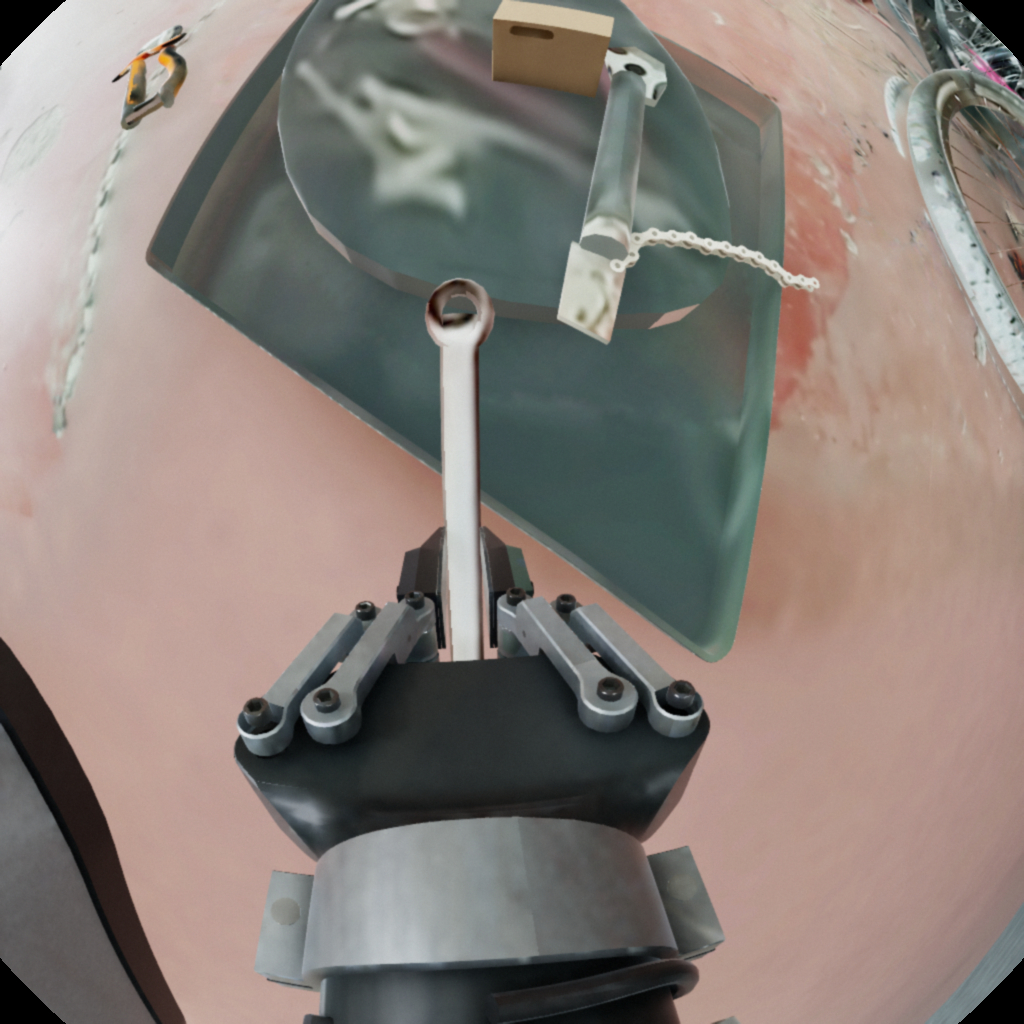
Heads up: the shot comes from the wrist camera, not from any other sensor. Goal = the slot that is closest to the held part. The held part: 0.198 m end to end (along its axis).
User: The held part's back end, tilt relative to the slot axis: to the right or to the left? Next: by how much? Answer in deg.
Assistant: 14° right
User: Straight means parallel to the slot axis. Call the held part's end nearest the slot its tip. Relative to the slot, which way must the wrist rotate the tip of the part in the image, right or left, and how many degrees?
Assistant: Right, 14 degrees
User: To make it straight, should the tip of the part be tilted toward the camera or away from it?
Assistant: The tip should be tilted 11° away from the camera.
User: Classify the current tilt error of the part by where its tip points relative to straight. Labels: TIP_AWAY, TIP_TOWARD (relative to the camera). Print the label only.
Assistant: TIP_TOWARD
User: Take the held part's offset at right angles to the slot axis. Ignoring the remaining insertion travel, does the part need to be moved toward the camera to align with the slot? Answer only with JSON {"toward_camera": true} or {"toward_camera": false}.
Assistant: {"toward_camera": false}
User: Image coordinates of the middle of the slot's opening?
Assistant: (531, 32)
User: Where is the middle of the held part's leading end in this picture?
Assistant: (459, 277)
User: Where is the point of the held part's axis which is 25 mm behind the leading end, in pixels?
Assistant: (458, 340)
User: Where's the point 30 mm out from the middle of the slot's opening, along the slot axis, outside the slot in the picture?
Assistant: (522, 55)
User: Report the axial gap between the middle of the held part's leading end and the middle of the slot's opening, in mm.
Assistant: 202
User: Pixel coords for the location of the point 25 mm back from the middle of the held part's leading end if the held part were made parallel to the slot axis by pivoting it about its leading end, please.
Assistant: (443, 336)
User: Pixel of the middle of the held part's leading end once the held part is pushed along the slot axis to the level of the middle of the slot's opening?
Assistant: (545, 18)
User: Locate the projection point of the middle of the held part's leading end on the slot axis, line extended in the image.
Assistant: (443, 290)
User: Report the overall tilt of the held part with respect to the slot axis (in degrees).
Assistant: 17
